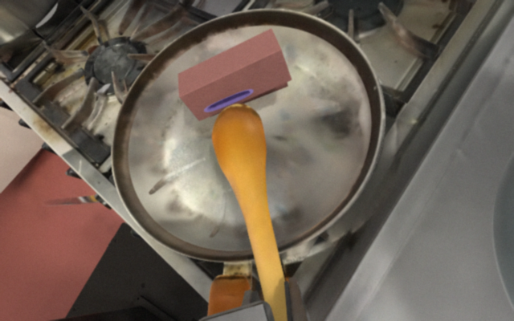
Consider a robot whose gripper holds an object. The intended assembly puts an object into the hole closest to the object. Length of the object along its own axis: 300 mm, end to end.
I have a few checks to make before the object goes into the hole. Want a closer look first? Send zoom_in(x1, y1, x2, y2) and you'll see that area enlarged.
zoom_in(130, 30, 330, 230)
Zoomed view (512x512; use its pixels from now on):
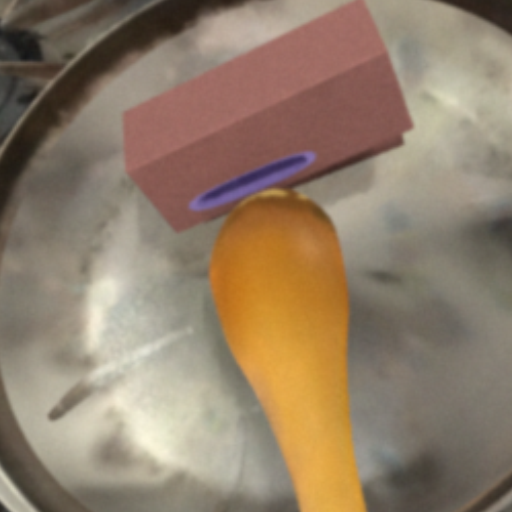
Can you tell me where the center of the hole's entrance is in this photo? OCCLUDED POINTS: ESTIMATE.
(251, 182)
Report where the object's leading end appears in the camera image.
(257, 196)
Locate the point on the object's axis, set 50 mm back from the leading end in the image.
(284, 308)
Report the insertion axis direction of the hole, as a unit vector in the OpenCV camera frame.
[-0.20, -0.77, 0.60]
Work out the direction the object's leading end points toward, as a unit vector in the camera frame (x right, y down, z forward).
[-0.22, -0.81, 0.55]
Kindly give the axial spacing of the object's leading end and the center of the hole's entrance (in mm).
4.0 mm
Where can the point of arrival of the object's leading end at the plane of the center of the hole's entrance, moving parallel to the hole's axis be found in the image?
(255, 189)
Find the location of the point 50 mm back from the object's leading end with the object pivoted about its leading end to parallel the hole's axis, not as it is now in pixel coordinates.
(280, 302)
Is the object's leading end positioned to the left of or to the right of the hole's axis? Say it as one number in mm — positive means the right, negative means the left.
0.8
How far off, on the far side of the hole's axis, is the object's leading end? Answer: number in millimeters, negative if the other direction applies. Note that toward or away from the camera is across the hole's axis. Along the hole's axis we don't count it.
3.4
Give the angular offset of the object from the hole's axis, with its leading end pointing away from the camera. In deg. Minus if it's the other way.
-4
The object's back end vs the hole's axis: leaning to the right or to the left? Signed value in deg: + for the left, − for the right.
-1
